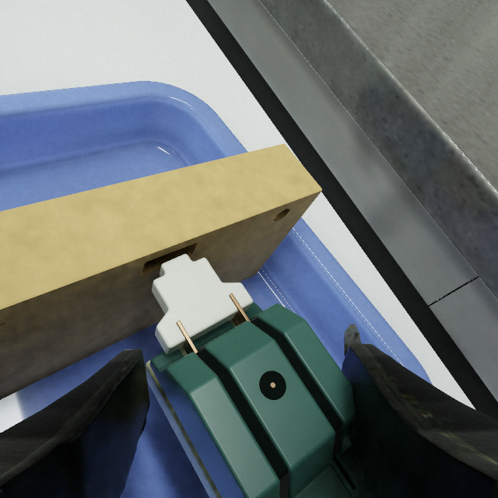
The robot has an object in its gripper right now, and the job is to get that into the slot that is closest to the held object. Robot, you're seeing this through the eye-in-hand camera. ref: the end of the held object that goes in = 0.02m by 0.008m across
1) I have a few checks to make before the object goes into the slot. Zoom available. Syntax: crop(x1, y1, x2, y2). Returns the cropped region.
crop(20, 190, 310, 480)
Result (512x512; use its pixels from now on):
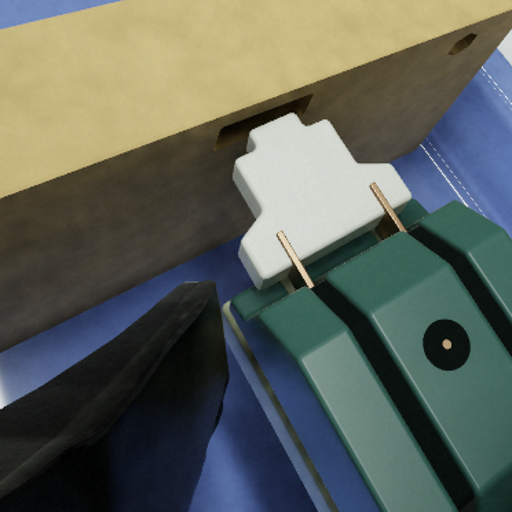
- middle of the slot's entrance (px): (264, 121)
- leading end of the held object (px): (269, 129)
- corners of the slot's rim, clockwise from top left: (220, 128), (314, 92), (302, 115), (212, 151)
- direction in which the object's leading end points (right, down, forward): [-0.55, -0.79, 0.29]
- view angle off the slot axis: 68.8 degrees
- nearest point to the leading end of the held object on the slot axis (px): (272, 134)
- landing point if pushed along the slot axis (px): (260, 116)
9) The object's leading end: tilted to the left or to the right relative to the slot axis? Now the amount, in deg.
right, 0.8 degrees
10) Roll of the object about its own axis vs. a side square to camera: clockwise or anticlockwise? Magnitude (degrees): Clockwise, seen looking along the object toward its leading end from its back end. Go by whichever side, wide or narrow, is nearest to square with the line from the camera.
clockwise, 19.6 degrees
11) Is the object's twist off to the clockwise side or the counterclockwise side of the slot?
counterclockwise
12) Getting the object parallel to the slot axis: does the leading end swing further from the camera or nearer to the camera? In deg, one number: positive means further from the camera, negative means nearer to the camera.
-0.5
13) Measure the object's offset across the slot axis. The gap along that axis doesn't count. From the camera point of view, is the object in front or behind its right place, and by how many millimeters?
In front, 3.3 mm
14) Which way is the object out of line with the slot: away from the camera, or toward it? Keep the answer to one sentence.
It is out of line toward the camera.
